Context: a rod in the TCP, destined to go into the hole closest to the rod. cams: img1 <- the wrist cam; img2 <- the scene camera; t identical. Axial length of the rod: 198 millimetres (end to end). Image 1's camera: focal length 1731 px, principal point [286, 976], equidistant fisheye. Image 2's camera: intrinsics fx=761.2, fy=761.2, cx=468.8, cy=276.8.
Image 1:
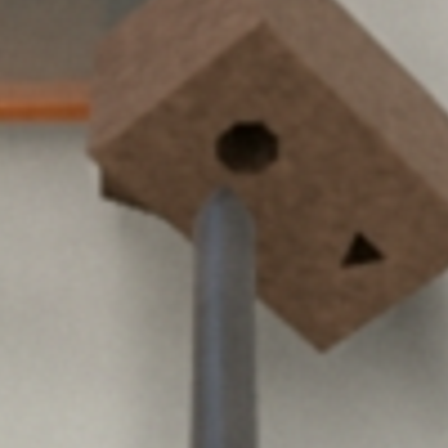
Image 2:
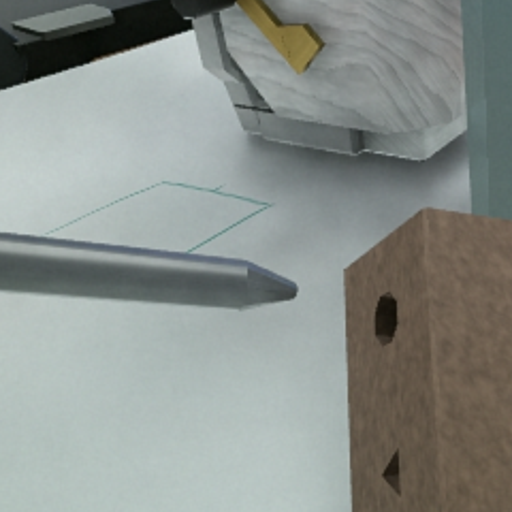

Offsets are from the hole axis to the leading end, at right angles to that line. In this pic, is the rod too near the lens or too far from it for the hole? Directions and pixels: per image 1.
Too near
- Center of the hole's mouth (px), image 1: [247, 148]
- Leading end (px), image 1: [223, 192]
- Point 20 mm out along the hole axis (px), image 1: [253, 247]
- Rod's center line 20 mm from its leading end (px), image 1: [223, 301]
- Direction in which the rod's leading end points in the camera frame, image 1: [-0.03, -0.85, 0.52]
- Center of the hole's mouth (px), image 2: [385, 318]
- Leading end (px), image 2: [296, 290]
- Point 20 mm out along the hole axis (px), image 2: [234, 308]
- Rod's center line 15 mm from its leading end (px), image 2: [172, 278]
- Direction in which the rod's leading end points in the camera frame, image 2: [0.86, 0.10, 0.50]
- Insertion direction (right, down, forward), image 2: [0.85, 0.09, 0.52]
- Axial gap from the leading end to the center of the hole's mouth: 12.0 mm
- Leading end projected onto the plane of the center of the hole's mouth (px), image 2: [381, 297]
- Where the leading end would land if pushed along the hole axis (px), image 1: [221, 135]
